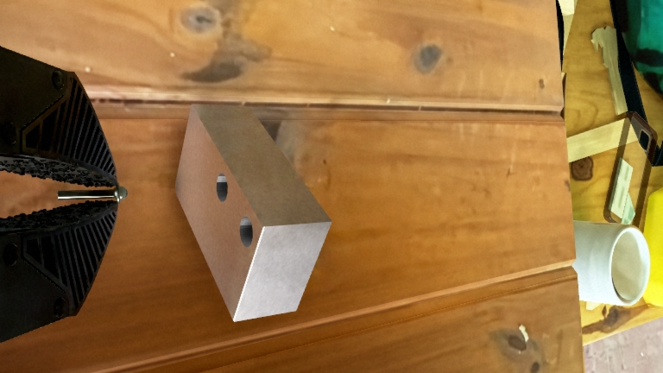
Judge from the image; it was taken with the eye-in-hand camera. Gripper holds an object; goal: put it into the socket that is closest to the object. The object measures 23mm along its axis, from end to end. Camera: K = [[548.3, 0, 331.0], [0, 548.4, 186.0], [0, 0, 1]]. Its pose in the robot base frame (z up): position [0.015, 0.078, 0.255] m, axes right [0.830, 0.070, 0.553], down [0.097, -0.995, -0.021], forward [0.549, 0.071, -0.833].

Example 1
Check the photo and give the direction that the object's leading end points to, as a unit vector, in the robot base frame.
[0.97, 0.12, 0.21]
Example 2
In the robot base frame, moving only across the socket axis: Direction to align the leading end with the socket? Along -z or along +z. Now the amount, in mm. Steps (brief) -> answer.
Move down in the image ≈ -0.8 mm, along [0.13, -0.99, -0.01]
Move farther from the camera ≈ -7.4 mm, along [0.00, 0.00, -1.00]
z: -0.8 × -0.01 + -7.4 × -1.0 = 7.4 mm
Answer: 7.4 mm +z
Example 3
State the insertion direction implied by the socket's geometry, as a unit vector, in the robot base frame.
[0.99, 0.13, 0.00]
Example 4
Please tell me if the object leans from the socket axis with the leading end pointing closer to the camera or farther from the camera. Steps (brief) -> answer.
If it were straight, the object would be seen about 77° from end-on
It's seen about 89° from end-on
Its tail end leans 89 - 77 = 12° farther from the camera, so its leading end points closer to the camera
Answer: Closer
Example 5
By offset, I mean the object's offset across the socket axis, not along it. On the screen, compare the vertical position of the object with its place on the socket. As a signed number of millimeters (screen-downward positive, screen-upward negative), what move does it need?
-0.8 mm
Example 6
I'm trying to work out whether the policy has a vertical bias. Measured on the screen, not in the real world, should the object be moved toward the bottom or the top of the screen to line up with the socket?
Top
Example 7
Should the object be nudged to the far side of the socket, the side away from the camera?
No
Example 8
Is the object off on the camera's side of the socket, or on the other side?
the other side
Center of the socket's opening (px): (221,187)
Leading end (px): (127,192)
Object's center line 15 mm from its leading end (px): (82,194)
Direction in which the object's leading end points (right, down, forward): [0.93, -0.03, 0.37]
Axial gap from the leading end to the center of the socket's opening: 33.1 mm
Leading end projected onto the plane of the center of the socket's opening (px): (214,190)
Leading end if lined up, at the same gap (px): (132,190)
